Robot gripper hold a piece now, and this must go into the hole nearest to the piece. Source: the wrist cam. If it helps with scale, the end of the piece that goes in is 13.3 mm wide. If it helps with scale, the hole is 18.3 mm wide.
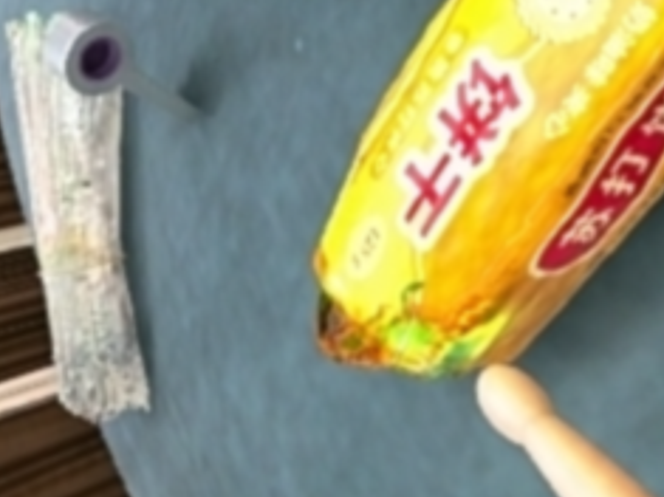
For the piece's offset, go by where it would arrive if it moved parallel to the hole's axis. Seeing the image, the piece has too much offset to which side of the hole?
The left

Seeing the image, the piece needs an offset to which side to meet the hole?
The right

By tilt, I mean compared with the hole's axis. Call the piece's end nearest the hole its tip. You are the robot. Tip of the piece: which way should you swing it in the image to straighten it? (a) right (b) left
b

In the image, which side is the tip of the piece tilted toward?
Right

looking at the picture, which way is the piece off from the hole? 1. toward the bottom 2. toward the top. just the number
1

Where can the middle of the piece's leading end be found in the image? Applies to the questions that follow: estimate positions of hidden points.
(485, 372)

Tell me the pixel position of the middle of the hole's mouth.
(100, 59)

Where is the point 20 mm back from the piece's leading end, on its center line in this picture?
(539, 430)

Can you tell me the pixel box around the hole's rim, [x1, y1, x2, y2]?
[81, 40, 118, 79]

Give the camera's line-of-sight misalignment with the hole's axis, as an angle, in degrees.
25

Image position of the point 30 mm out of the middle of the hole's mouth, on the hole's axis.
(123, 76)

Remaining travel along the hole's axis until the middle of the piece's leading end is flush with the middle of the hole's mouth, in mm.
Hard to tell at this size: probably 230 to 264 mm. A closer look would help.

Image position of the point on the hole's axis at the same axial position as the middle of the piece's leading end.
(494, 352)

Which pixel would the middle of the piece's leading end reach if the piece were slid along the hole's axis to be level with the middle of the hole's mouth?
(98, 72)
